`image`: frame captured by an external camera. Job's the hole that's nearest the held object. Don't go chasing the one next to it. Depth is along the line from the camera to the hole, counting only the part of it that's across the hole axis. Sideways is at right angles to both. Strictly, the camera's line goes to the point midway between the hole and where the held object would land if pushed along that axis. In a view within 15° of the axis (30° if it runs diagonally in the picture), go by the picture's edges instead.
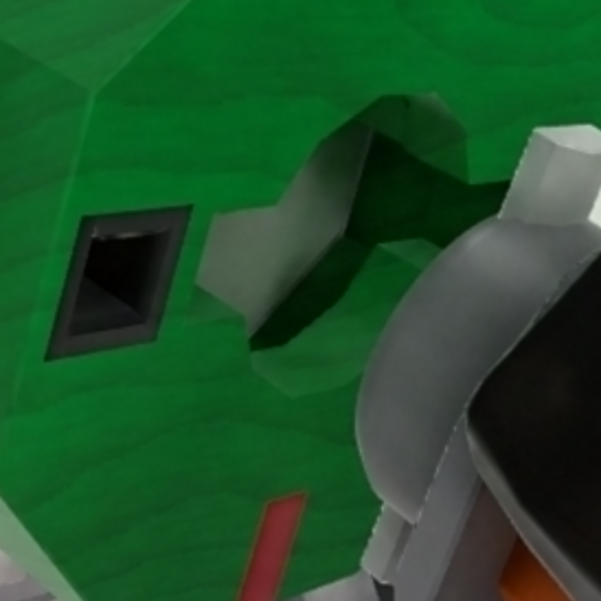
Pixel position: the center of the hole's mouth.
[361, 245]
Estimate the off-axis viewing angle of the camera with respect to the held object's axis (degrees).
63
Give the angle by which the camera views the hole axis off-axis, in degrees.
58
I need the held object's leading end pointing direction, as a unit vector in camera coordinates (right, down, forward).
[-0.68, -0.42, 0.60]
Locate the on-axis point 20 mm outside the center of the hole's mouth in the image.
[571, 364]
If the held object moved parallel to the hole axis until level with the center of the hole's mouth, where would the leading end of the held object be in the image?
[316, 255]
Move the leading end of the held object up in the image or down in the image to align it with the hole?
up
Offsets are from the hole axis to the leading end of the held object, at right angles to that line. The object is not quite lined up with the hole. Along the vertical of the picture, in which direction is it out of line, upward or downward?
Downward
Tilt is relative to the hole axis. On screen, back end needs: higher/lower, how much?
Higher, 5°
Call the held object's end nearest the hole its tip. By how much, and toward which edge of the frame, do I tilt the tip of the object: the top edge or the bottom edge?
5° toward the bottom edge
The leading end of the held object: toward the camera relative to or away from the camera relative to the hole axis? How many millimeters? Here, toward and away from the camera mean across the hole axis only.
5 mm toward
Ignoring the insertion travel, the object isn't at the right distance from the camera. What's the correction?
Move it farther from the camera.
